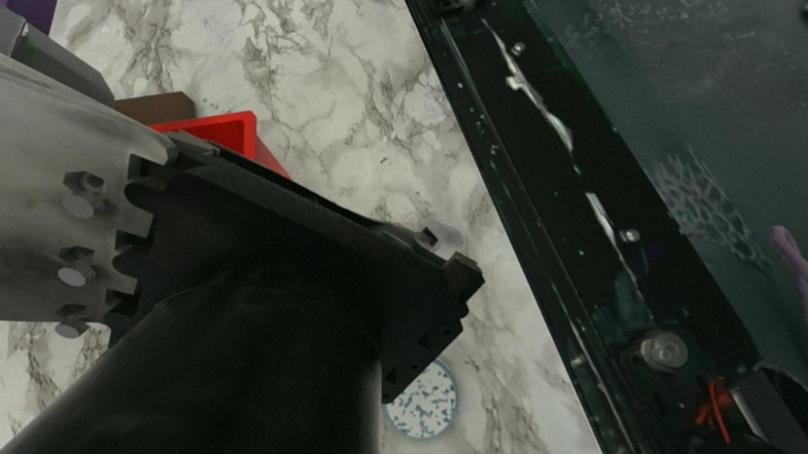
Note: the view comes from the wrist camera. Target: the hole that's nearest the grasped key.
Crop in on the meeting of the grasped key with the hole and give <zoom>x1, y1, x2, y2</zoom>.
<zoom>370, 190, 470, 290</zoom>
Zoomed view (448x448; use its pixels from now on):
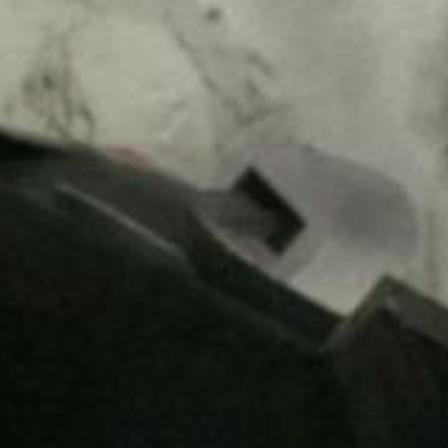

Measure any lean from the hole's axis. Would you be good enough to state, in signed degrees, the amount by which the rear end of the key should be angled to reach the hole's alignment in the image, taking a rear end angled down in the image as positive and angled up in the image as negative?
-8°

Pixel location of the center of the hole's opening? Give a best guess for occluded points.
[264, 210]

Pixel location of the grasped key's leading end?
[258, 213]

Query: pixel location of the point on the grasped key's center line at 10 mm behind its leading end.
[228, 213]

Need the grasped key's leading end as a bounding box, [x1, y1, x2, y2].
[238, 192, 278, 234]

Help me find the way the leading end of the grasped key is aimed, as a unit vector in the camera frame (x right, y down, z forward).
[0.59, 0.03, 0.81]

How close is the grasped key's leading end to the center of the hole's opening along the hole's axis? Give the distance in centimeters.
0.15 cm

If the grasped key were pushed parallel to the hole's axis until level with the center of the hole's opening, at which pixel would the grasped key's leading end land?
[262, 214]
